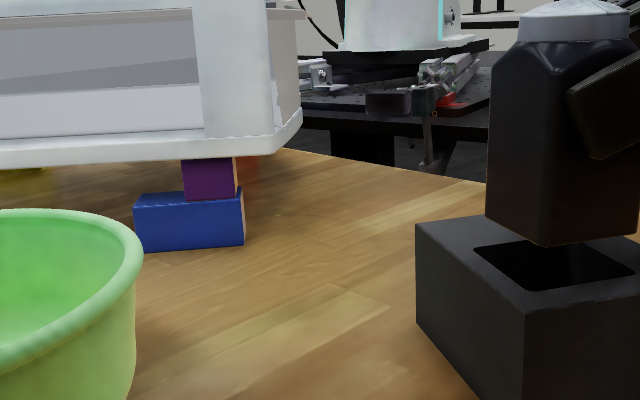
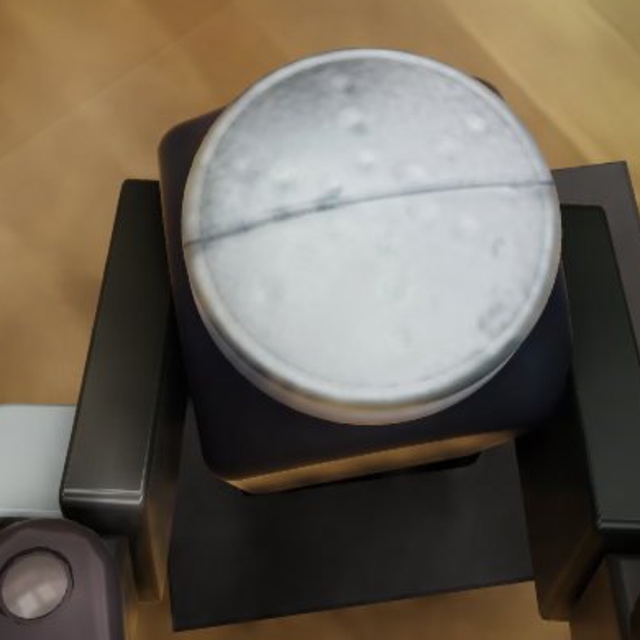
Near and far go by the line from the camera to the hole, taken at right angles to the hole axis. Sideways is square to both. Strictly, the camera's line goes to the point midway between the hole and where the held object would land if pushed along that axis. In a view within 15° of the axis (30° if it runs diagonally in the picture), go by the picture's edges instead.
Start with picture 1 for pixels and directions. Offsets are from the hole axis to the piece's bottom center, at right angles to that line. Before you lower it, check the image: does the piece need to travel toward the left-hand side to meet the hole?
Yes
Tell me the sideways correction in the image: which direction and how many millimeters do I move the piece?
Left, 2 mm
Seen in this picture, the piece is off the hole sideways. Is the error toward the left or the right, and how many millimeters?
Toward the right, 2 mm
